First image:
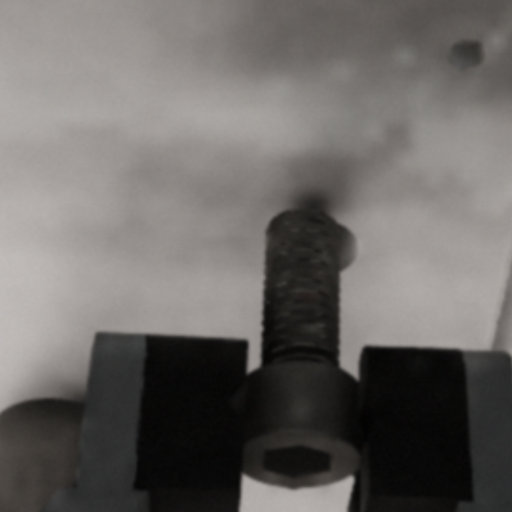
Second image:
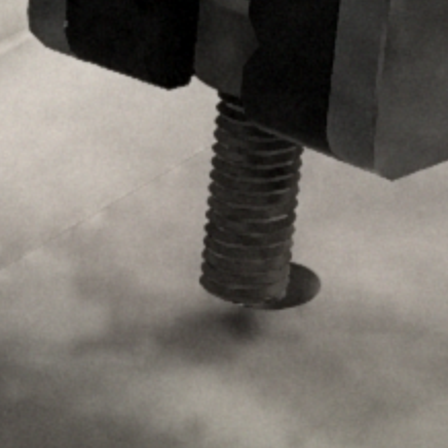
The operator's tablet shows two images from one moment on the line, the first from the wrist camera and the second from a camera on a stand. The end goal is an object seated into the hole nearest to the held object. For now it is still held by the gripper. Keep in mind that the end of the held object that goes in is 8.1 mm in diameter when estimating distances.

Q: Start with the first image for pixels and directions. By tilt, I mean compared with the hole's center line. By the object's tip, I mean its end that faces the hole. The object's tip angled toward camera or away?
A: toward

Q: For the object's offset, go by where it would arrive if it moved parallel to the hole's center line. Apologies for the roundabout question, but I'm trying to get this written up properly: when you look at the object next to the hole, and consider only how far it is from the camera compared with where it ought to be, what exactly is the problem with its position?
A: It's too close to the camera

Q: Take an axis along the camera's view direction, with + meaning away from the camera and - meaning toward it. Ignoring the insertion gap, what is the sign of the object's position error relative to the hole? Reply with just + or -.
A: -

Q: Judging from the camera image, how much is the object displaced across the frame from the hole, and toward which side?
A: 2 mm toward the left

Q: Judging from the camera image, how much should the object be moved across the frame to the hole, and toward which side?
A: 2 mm toward the right

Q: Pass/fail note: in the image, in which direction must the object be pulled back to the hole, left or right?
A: Right
